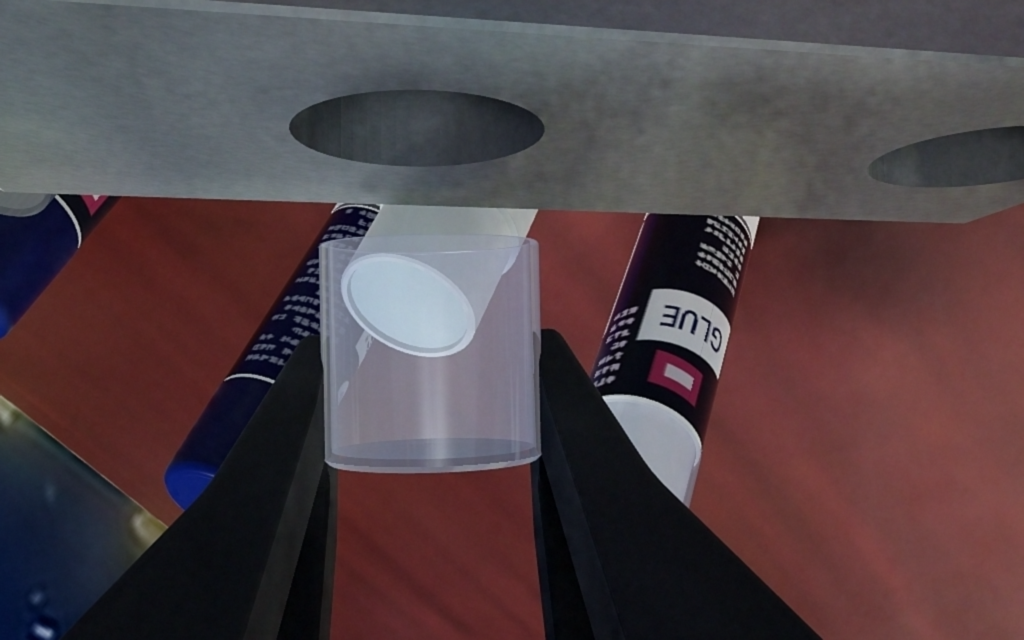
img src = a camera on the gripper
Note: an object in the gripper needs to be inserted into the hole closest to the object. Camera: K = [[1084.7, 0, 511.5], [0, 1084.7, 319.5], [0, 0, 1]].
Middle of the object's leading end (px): x=429, y=243
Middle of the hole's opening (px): x=418, y=132
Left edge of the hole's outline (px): x=289, y=131
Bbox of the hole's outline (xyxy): [289, 89, 544, 166]
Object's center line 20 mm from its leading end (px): x=433, y=418
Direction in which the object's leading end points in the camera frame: [-0.02, -1.00, 0.01]
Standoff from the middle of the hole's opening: 8.4 mm
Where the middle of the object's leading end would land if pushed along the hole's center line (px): x=429, y=172

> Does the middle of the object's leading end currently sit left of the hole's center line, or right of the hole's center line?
Right

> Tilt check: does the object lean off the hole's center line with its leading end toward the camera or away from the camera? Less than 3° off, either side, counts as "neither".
Toward

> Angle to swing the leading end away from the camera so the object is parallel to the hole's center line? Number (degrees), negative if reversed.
+6

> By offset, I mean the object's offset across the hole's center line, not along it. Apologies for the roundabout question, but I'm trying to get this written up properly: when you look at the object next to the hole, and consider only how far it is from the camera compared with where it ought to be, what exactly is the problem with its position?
It's too far from the camera

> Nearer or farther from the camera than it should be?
farther
